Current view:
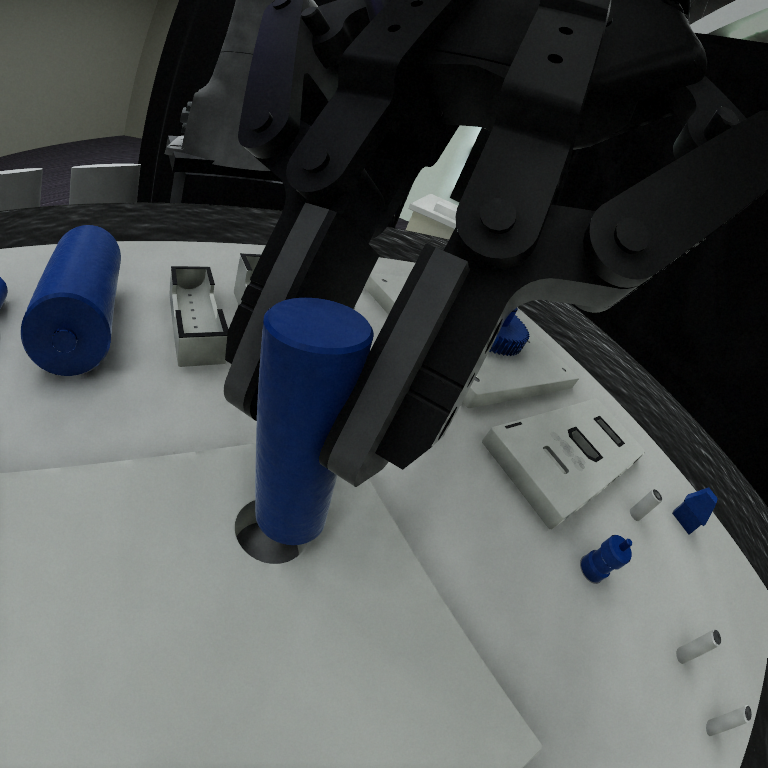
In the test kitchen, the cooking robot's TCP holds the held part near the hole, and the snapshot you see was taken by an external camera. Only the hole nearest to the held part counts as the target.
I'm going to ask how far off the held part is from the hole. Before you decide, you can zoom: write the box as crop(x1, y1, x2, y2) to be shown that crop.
crop(120, 220, 490, 590)
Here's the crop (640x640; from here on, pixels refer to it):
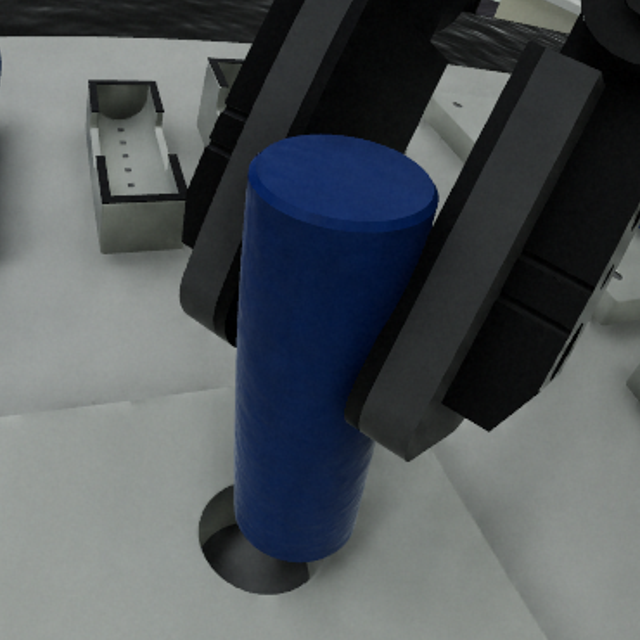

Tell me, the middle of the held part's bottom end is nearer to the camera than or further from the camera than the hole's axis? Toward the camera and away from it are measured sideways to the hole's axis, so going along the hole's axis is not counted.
further

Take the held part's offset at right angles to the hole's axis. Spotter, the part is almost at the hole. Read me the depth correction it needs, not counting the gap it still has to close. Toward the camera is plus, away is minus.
+3 mm

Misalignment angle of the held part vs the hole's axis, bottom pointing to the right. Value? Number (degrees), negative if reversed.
+6.4

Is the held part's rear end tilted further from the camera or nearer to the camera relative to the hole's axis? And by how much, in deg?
2.3° further

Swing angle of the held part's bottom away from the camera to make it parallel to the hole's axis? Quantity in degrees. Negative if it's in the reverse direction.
+2.3
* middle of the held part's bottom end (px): (295, 511)
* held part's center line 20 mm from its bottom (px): (308, 410)
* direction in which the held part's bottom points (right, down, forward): [-0.24, 0.79, 0.56]
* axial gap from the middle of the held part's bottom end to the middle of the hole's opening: 4 mm
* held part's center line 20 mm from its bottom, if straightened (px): (326, 421)
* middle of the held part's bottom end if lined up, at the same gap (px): (266, 521)
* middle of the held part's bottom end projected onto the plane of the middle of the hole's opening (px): (290, 525)
